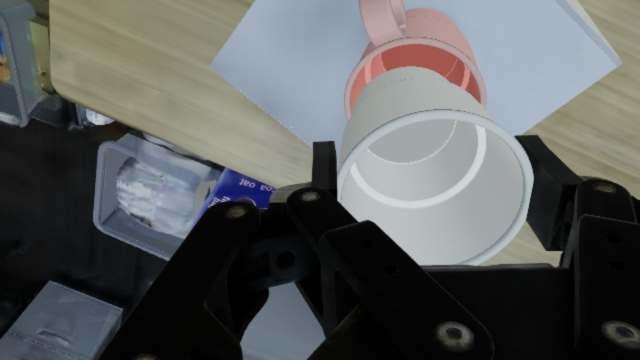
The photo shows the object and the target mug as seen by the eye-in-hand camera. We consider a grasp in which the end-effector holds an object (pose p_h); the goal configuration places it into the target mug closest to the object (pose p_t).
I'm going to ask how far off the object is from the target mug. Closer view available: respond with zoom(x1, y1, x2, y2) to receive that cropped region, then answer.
zoom(270, 0, 600, 330)
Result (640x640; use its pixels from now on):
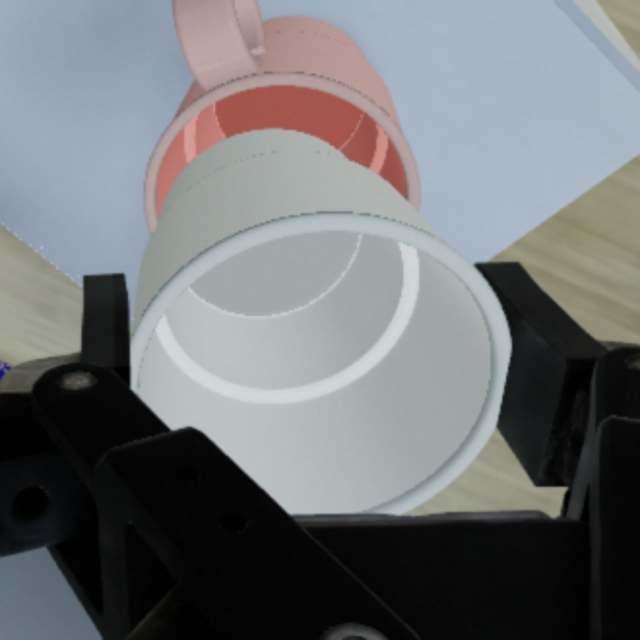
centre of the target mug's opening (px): (276, 207)
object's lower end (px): (263, 229)
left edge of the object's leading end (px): (158, 227)
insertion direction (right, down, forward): [0.20, -0.59, 0.78]
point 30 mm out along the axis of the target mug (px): (269, 276)
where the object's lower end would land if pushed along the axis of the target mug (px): (265, 209)
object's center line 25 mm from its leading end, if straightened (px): (255, 290)
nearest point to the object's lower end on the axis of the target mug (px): (274, 226)
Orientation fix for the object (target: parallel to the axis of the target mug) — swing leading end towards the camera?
yes
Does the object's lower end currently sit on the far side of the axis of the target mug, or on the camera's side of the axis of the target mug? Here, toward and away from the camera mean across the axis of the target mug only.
far side
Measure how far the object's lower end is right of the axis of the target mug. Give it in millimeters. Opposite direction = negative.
-3
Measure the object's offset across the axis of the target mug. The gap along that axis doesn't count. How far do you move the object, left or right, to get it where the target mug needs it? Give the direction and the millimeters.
3 mm right
